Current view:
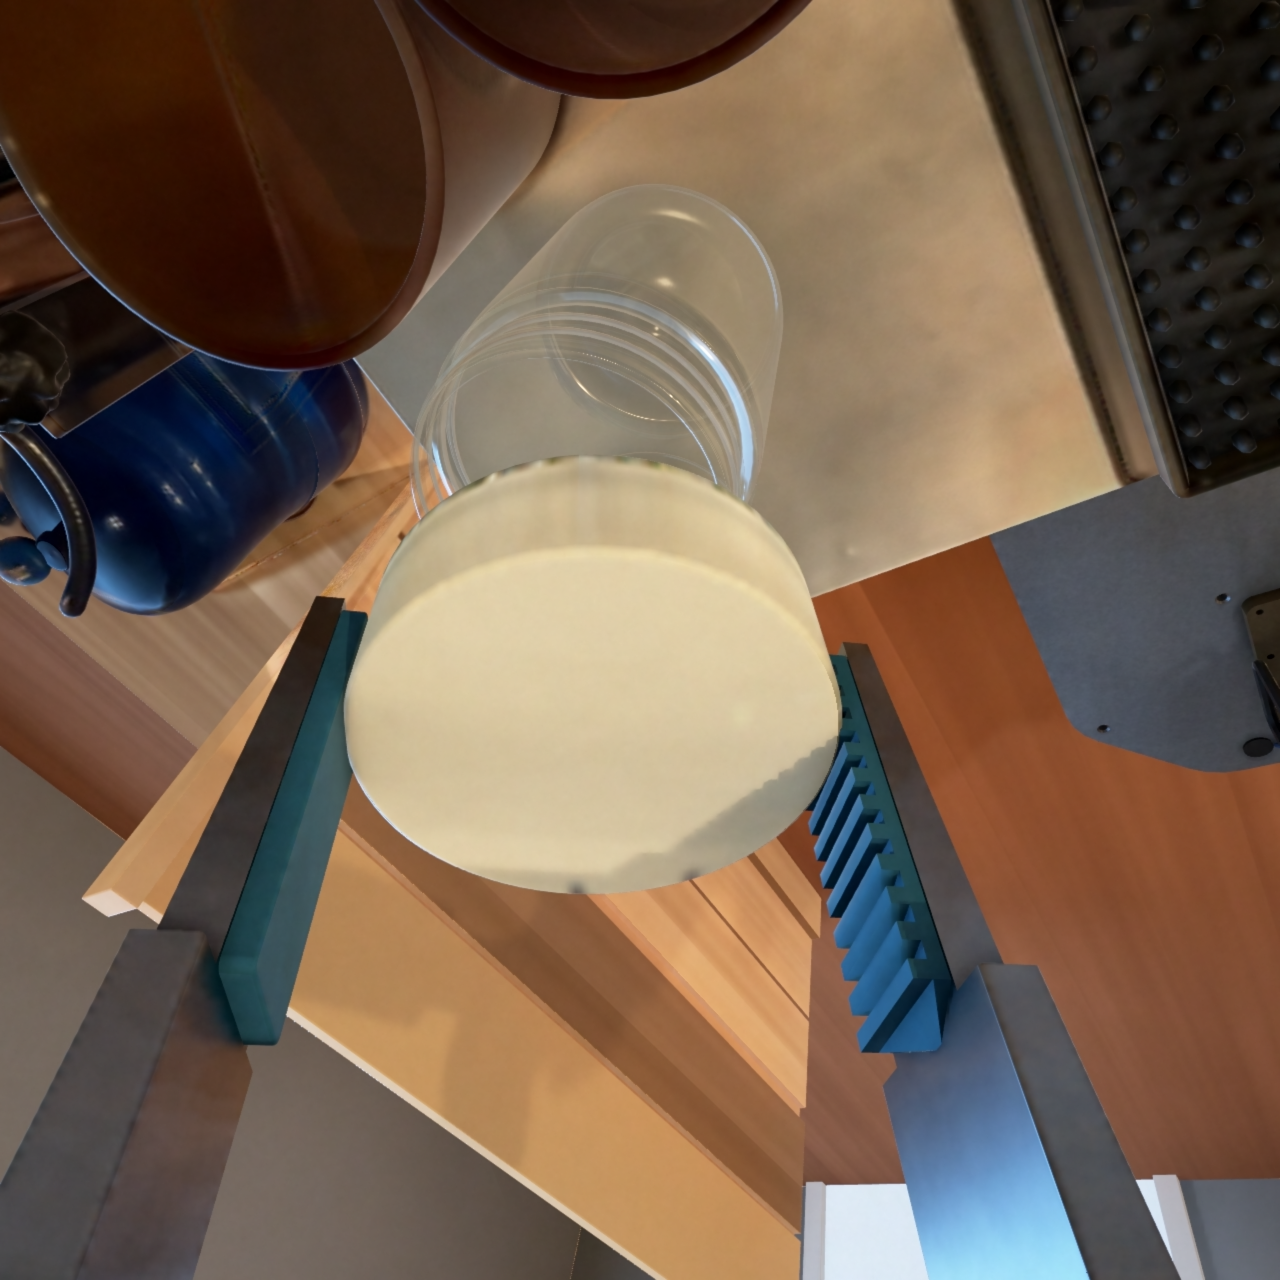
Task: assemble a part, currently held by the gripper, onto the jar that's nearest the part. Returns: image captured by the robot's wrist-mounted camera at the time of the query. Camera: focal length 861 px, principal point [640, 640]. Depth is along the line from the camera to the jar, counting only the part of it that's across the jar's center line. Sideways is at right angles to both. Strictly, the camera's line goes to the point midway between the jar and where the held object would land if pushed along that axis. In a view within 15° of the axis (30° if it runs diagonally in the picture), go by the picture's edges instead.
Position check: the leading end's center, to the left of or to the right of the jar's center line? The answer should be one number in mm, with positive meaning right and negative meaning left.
12.2

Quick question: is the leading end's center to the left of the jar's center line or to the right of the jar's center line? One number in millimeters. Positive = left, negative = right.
-12.2

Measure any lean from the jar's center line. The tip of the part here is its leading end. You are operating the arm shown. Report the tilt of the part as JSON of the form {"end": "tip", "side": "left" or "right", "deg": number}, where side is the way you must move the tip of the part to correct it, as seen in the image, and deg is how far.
{"end": "tip", "side": "right", "deg": 12}

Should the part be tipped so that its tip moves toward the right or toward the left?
Its tip should move toward the right.

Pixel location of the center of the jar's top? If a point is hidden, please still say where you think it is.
[566, 509]

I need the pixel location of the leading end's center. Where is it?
[595, 647]

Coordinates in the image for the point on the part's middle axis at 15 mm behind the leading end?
[596, 723]

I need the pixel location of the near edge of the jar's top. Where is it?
[622, 361]

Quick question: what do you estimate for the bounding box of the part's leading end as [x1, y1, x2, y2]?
[376, 452, 811, 788]

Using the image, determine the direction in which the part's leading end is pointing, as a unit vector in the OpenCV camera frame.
[-0.04, -0.64, 0.76]

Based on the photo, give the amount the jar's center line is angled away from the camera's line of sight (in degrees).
35

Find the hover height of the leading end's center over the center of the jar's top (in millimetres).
30.3

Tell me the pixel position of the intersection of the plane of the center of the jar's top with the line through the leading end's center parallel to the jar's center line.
[636, 533]

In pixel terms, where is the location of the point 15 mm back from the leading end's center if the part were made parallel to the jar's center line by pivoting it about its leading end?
[570, 721]
